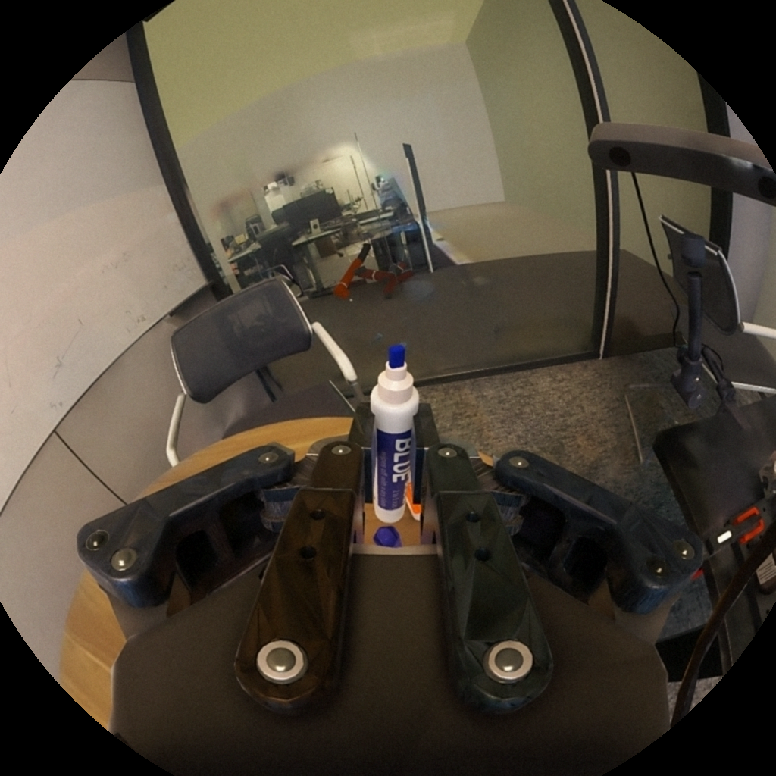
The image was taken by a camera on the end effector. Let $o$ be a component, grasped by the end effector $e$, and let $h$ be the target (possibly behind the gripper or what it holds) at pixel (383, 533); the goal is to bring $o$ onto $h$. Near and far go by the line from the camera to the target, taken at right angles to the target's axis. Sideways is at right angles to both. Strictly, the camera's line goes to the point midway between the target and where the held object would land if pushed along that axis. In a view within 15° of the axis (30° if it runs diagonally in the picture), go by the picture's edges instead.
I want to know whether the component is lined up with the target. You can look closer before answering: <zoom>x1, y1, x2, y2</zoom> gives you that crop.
<zoom>320, 440, 450, 570</zoom>
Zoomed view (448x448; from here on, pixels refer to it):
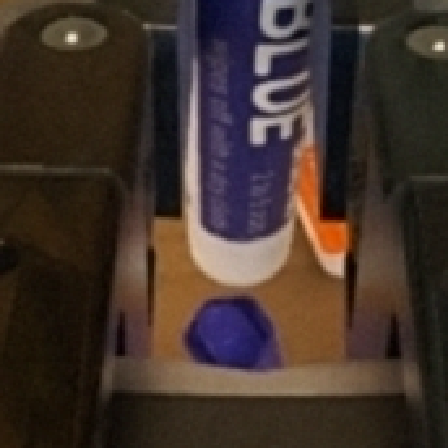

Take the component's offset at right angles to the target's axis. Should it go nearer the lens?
No

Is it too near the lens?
Yes

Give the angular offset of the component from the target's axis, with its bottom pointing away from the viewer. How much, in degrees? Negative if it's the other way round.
10
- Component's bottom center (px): [239, 241]
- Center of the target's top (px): [220, 323]
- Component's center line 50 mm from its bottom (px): [248, 75]
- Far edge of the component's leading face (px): [217, 202]
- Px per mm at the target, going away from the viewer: 4.2
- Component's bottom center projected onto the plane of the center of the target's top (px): [290, 333]
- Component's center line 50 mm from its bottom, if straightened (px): [146, 67]
